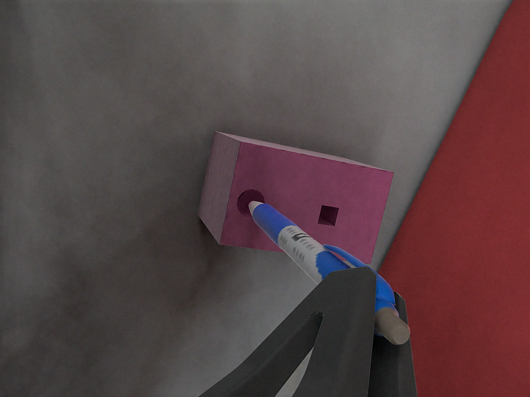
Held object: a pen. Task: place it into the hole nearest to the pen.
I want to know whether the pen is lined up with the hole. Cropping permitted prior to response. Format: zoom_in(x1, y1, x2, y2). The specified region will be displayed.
zoom_in(200, 150, 300, 250)
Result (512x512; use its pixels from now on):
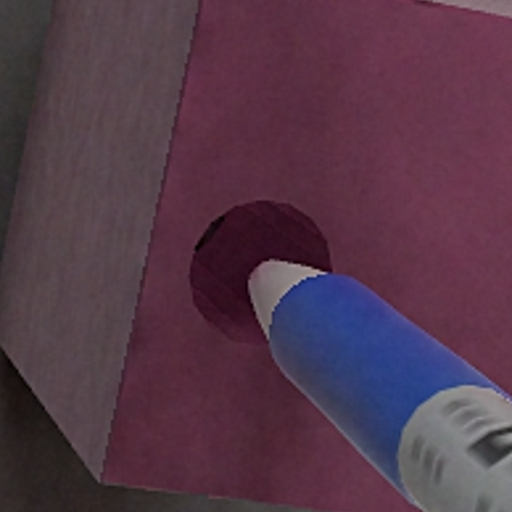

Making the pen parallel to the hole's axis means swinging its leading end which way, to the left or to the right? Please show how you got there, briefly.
Leading end at [270, 282]
50 mm back along its center line: [423, 413]
If it were straight, that would be at [453, 429]
The difference has a component of 30.2 px to the left
At about 12.78 px/mm, that's 30.2 / 12.78 = 2.4 mm
Its rear end leans asin(2.4 / 50) = 3° that way, so its leading end points to the right
Answer: left

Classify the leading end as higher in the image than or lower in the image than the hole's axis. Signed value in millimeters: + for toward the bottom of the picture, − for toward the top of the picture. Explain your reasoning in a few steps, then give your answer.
Leading end at [270, 282], hole at [261, 273]
Gap along the axis ≈ 3.5 mm
Pushed straight in, it lands at [260, 274]
Its miss has a component of 1.5 px toward the bottom of the picture
Scale that way ≈ 10.36 px/mm
Offset = 1.5 / 10.36 = 0.1 mm
Answer: 0.1

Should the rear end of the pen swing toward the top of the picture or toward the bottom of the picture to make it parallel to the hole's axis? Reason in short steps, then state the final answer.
Leading end at [270, 282]
50 mm back along its center line: [423, 413]
If it were straight, that would be at [453, 429]
The difference has a component of 18.1 px toward the top of the picture
At about 12.98 px/mm, that's 18.1 / 12.98 = 1.4 mm
Its rear end leans asin(1.4 / 50) = 2° that way, so its leading end points toward the bottom of the picture
Answer: down

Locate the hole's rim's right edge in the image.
[332, 268]

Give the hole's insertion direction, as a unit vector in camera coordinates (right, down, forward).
[-0.30, -0.21, 0.93]

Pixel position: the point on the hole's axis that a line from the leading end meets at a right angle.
[271, 281]

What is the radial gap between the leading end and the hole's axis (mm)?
0.2
